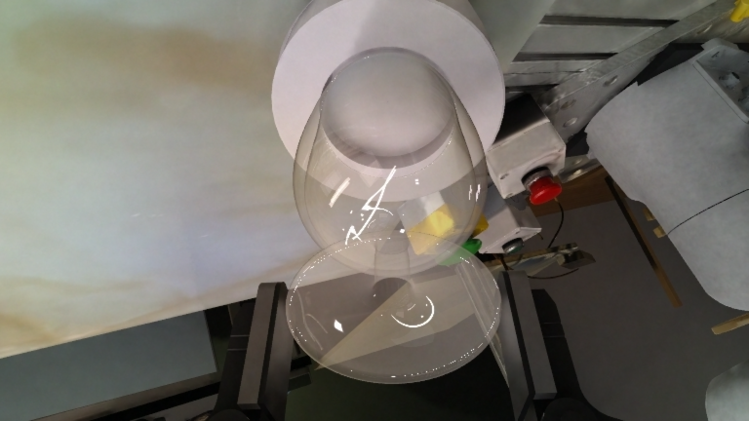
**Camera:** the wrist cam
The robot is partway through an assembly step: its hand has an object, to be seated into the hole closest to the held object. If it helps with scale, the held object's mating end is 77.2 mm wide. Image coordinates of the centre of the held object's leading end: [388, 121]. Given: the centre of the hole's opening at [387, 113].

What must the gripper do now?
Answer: Tilt the object's rear end 5.2° to the far side, pivoting on its leading end. Shift the object 13 mm to the far side. Then slide it straight in.
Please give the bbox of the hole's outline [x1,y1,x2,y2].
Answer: [319, 47, 456, 168]
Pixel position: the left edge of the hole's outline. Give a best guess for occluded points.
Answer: [319, 114]
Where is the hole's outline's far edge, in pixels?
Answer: [387, 169]
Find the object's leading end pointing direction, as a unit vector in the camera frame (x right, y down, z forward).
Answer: [0.01, -0.58, 0.81]
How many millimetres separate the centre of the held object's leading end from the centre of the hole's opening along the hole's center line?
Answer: 31 mm
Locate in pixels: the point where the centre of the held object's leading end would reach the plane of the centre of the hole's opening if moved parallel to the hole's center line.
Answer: [388, 93]
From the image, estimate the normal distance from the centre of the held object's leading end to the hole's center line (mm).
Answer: 13 mm
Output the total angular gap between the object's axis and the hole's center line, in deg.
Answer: 5.2°
